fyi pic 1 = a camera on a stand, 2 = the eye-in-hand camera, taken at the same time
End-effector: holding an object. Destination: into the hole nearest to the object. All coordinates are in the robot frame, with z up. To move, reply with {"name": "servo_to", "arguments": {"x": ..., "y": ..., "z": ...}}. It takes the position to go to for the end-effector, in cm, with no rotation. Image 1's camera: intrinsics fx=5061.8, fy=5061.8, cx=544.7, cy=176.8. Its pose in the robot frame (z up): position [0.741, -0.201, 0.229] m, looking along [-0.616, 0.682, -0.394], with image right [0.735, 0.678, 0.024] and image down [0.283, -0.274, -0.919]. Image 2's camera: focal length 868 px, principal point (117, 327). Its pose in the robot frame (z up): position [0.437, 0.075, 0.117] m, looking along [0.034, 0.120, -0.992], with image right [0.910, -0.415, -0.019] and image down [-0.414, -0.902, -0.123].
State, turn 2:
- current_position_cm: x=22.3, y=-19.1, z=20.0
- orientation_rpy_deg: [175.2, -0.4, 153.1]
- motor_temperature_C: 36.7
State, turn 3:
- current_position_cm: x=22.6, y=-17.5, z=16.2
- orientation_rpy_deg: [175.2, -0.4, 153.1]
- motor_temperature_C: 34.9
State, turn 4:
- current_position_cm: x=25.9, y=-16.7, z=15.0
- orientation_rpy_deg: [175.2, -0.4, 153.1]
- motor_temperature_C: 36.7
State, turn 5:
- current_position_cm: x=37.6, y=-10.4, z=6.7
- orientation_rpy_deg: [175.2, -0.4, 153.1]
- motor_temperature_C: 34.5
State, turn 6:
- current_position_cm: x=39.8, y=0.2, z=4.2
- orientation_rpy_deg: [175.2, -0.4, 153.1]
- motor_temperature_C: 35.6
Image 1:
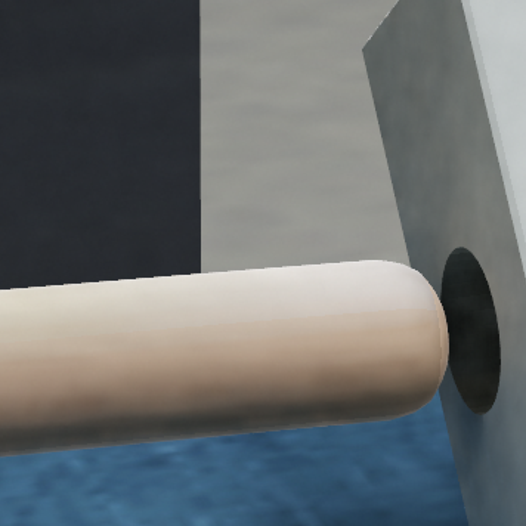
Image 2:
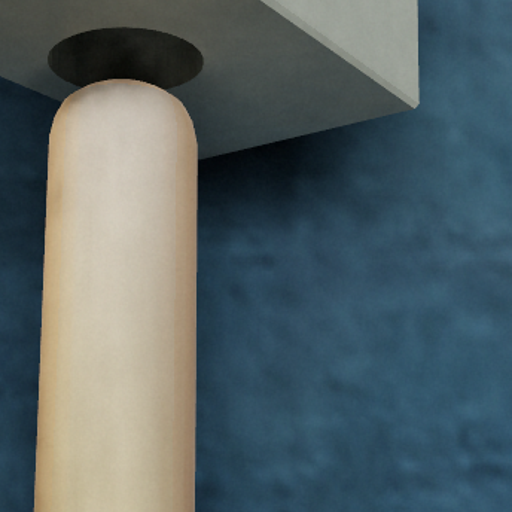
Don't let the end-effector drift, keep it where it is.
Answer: {"name": "servo_to", "arguments": {"x": 39.8, "y": 0.2, "z": 4.2}}
